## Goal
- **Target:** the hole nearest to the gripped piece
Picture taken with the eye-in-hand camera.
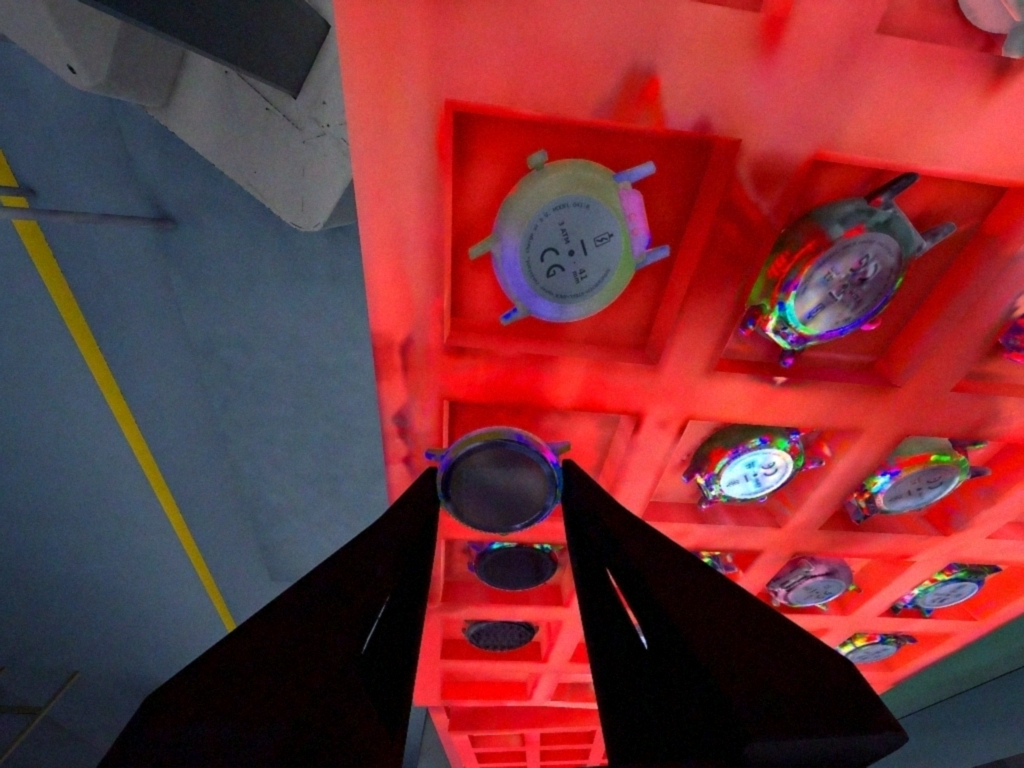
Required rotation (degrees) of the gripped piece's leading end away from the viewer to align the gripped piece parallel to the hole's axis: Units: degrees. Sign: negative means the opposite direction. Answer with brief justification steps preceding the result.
If it were straight, the gripped piece would be seen about 45° from end-on
It's seen about 37° from end-on
Its rear end leans 45 - 37 = 8° toward the viewer, so its leading end points away from the viewer
=> -8
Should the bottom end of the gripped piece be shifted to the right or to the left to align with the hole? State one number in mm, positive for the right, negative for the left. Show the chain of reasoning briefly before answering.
Leading end at (500, 469), hole at (530, 467)
Gap along the axis ≈ 5.6 mm
Pushed straight in, it lands at (500, 458)
Its miss has a component of 30.0 px to the left
Scale that way ≈ 2.62 px/mm
Offset = 30.0 / 2.62 = 11.5 mm
=> 11.5
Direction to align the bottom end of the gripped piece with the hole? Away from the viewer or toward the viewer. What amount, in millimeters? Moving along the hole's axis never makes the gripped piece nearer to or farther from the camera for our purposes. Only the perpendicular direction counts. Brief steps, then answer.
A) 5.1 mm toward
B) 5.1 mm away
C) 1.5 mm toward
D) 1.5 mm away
Leading end at (500, 469), hole at (530, 467)
Gap along the axis ≈ 5.6 mm
Pushed straight in, it lands at (500, 458)
Its miss has a component of 9.8 px toward the viewer
Scale that way ≈ 1.92 px/mm
Offset = 9.8 / 1.92 = 5.1 mm
=> B
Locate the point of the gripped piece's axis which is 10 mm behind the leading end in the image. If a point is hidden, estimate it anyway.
(499, 488)
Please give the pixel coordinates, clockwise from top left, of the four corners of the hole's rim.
(441, 399), (638, 415), (599, 519), (441, 510)
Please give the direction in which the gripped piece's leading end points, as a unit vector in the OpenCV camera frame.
[-0.02, -0.38, 0.92]
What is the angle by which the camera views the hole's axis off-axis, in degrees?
45 degrees
